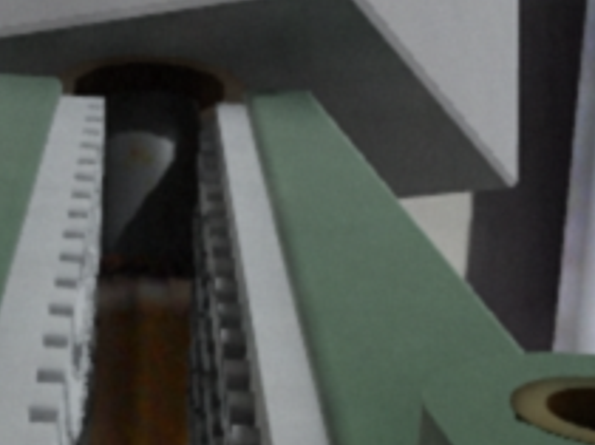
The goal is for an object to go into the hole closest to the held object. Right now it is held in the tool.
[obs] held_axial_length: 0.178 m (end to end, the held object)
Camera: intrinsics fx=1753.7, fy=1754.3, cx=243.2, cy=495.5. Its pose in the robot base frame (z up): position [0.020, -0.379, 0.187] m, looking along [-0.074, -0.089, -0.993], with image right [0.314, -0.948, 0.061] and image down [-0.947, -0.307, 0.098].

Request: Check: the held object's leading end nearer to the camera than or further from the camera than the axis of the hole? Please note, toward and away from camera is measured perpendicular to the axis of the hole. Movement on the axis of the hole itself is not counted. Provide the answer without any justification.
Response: nearer
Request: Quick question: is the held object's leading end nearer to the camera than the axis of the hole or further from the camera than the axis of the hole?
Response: nearer
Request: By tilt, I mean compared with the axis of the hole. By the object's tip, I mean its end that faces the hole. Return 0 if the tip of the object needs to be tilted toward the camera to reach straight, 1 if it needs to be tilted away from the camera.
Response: 1
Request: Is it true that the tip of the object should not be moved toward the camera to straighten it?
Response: Yes
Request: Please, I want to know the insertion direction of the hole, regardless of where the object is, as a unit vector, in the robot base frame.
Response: [0.94, 0.26, -0.24]
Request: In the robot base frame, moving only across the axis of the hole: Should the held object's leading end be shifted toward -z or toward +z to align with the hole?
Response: -z
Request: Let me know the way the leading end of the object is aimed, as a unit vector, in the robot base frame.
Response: [0.96, 0.27, -0.08]
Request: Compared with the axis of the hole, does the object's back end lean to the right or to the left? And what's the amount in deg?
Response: 0.0°
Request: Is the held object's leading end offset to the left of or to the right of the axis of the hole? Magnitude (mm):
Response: right, 0.2 mm
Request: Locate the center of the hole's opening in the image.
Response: (150, 90)
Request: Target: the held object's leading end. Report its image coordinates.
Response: (152, 99)
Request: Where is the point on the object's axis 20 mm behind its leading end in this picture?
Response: (140, 377)
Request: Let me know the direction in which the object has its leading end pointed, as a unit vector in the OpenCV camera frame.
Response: [0.04, -1.00, -0.02]
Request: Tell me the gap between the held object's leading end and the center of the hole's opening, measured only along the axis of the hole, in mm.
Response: 1.3 mm
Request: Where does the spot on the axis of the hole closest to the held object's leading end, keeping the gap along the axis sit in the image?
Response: (149, 107)
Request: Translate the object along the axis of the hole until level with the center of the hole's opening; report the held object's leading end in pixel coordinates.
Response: (152, 81)
